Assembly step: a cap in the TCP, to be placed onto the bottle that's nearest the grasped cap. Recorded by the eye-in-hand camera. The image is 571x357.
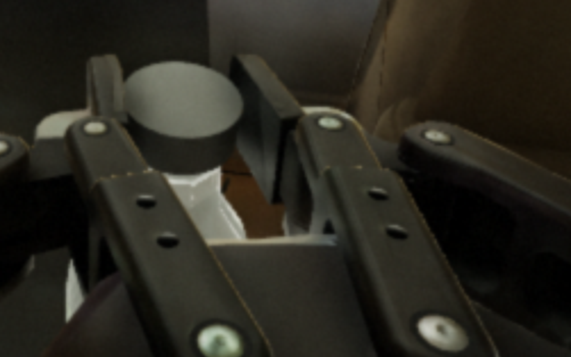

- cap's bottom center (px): (177, 133)
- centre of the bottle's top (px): (177, 152)
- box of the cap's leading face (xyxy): [119, 97, 235, 175]
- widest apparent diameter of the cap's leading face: 117 px
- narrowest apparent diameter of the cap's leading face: 76 px
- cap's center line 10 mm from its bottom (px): (180, 103)
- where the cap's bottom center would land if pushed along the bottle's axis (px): (173, 164)
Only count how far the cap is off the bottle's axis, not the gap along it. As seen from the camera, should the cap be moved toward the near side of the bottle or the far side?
far
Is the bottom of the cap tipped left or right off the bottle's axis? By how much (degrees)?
0 degrees
